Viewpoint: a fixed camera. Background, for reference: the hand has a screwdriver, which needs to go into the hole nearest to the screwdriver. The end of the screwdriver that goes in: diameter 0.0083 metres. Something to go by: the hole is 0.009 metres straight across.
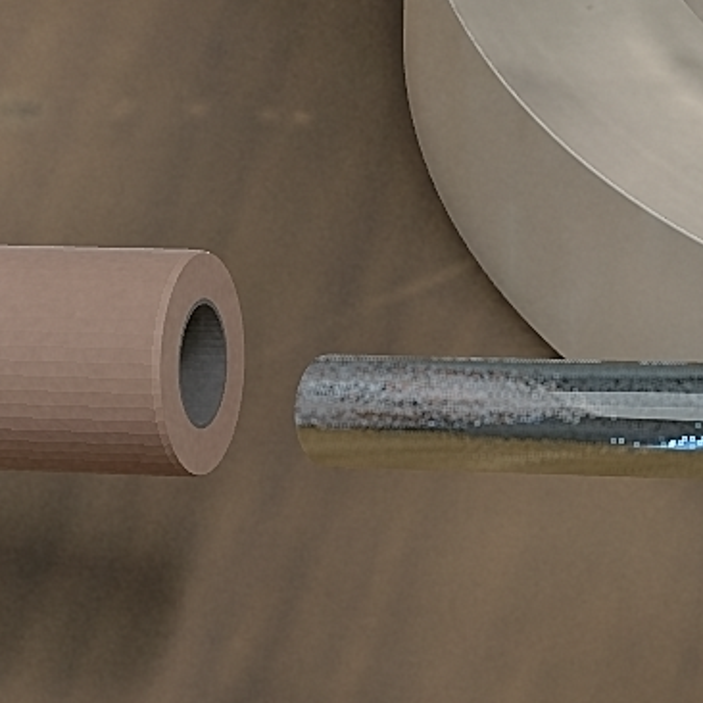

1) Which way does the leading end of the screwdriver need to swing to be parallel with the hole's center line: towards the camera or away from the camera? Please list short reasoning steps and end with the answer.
If it were straight, the screwdriver would be seen about 69° from end-on
It's seen about 56° from end-on
Its rear end leans 69 - 56 = 13° towards the camera, so its leading end points away from the camera
Answer: towards
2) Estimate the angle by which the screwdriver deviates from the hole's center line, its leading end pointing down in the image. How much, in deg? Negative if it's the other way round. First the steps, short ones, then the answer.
Leading end at (325, 410)
20 mm back along its center line: (554, 416)
If it were straight, that would be at (581, 418)
The difference has a component of 1.6 px up in the image
At about 13.81 px/mm, that's 1.6 / 13.81 = 0.1 mm
Its rear end leans asin(0.1 / 20) = 0° that way
Answer: 0
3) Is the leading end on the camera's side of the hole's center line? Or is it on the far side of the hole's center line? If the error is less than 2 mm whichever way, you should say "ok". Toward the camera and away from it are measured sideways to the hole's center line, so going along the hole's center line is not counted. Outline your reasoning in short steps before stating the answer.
Leading end at (325, 410), hole at (202, 363)
Gap along the axis ≈ 12.2 mm
Pushed straight in, it lands at (172, 405)
Its miss has a component of 28.9 px towards the camera
Scale that way ≈ 5.07 px/mm
Offset = 28.9 / 5.07 = 5.7 mm
Answer: camera's side
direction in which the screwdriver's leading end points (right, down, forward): [-0.81, 0.00, 0.58]
